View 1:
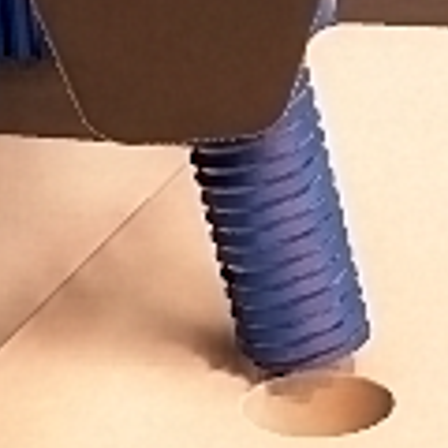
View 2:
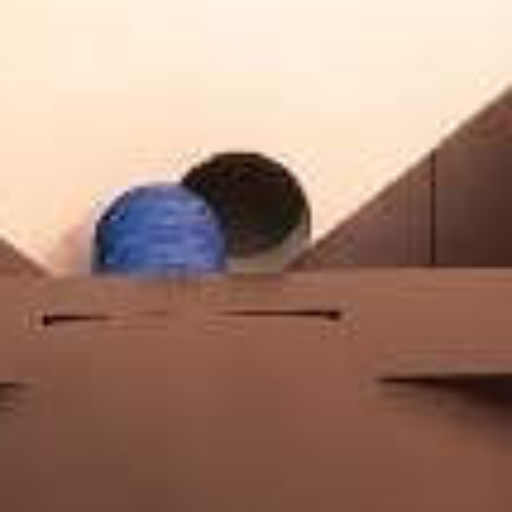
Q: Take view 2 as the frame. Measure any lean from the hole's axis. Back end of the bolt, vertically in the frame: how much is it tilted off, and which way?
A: 10.8°, down
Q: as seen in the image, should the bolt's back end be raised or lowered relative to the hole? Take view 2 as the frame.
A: it should be raised.
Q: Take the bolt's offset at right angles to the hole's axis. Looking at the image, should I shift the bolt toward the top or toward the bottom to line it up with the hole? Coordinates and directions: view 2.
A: Shift it toward the top of the image.
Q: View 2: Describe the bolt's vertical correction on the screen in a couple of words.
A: Move it up
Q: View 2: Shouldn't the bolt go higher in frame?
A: Yes
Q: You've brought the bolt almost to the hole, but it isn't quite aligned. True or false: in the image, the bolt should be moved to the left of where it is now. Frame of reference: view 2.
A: False
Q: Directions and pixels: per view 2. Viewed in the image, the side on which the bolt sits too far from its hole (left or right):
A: Left
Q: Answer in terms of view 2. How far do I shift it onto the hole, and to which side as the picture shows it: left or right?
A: 4.9 mm to the right
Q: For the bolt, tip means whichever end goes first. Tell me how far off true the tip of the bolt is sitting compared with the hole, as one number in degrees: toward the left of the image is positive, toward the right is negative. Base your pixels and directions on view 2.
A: 3.5°
